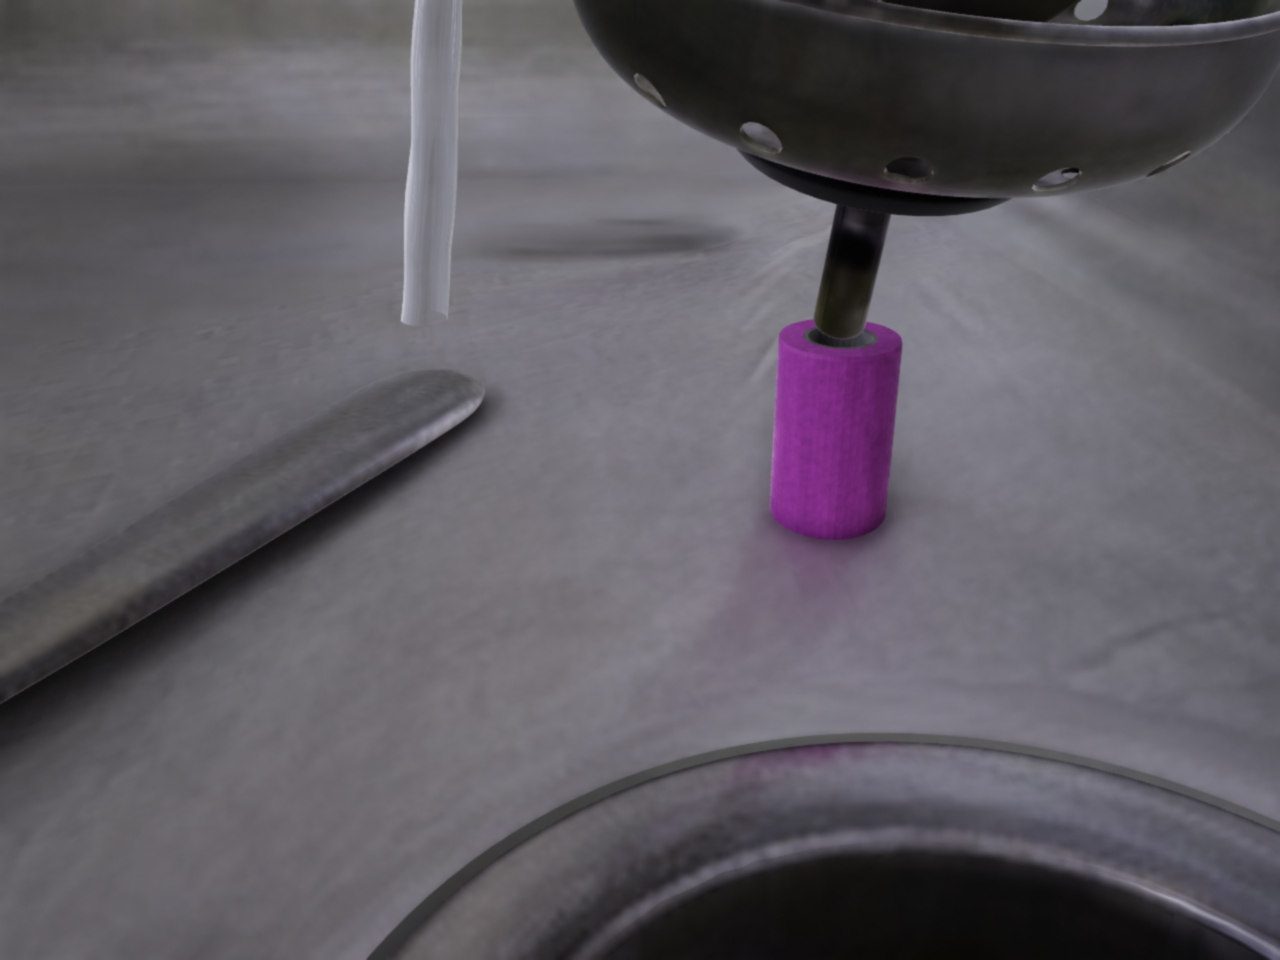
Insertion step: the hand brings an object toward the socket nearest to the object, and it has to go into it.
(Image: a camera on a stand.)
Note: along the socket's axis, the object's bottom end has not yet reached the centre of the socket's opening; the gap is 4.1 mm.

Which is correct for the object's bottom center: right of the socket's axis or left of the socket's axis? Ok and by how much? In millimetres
0 mm
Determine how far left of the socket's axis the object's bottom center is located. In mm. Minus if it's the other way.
0
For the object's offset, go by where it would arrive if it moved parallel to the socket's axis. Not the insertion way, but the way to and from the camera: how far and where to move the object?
9 mm farther from the camera
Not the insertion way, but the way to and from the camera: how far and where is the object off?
9 mm too close to the camera
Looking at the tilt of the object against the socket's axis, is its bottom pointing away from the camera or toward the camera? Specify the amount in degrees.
away, 12°
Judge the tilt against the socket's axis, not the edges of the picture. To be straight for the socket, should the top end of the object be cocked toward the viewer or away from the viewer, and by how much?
Away from the viewer, 12°
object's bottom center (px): (837, 329)
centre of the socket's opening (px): (840, 336)
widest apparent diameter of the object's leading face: 52 px
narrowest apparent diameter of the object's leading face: 26 px
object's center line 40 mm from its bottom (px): (905, 19)
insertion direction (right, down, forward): [0.00, 0.90, 0.43]
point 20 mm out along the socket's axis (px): (851, 192)
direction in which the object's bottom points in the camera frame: [-0.09, 0.78, 0.62]
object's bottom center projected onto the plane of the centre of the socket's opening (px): (835, 359)
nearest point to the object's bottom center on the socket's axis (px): (842, 308)
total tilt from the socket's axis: 14°
